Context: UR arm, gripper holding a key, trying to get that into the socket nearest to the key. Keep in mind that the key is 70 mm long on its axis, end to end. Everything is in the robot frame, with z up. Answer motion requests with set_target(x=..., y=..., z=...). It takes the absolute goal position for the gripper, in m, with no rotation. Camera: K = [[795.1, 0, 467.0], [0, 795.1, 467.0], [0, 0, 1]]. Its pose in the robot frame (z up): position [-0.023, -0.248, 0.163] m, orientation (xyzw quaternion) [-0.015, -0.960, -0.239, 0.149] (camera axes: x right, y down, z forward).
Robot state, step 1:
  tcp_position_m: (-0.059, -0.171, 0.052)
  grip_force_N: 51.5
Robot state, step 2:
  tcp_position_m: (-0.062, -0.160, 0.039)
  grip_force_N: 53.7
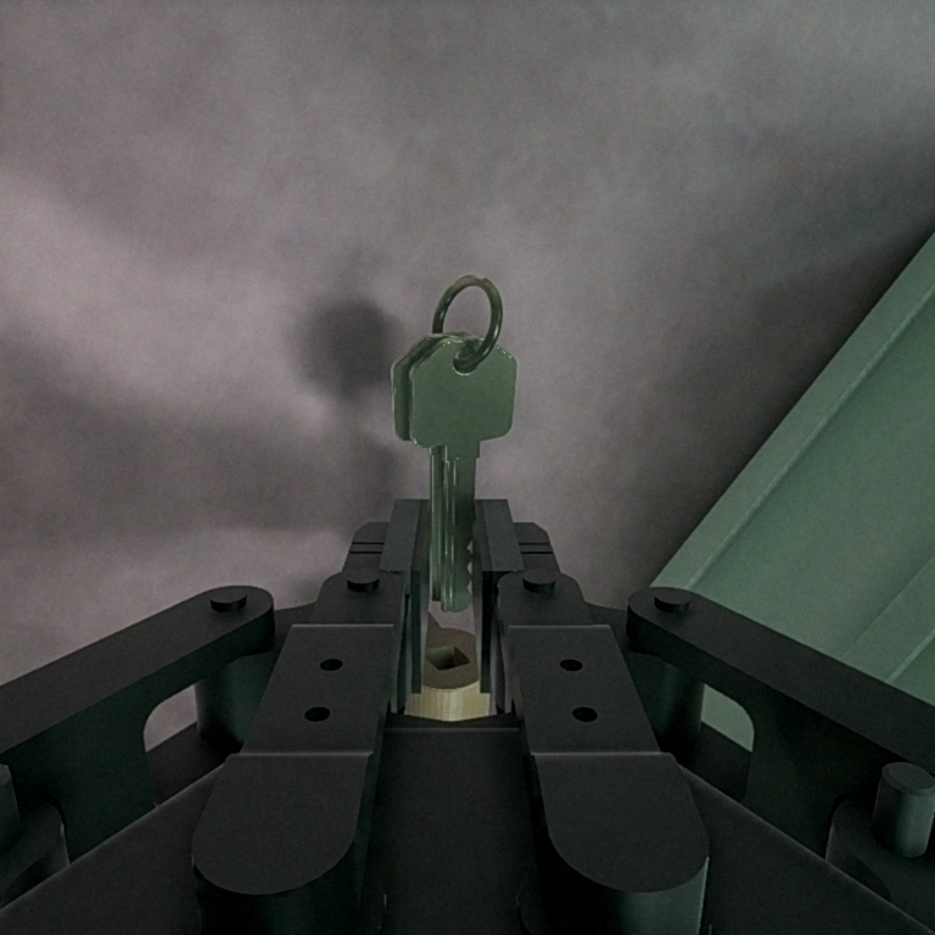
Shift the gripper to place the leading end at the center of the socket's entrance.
set_target(x=-0.059, y=-0.153, z=0.047)

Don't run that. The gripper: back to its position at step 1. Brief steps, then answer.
Now at (-0.062, -0.160, 0.039)
Move by (0.003, -0.011, 0.013)
x: -0.062 + 0.003 = -0.059
y: -0.160 - 0.011 = -0.171
z: 0.039 + 0.013 = 0.052
Answer: set_target(x=-0.059, y=-0.171, z=0.052)

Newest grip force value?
53.7 N
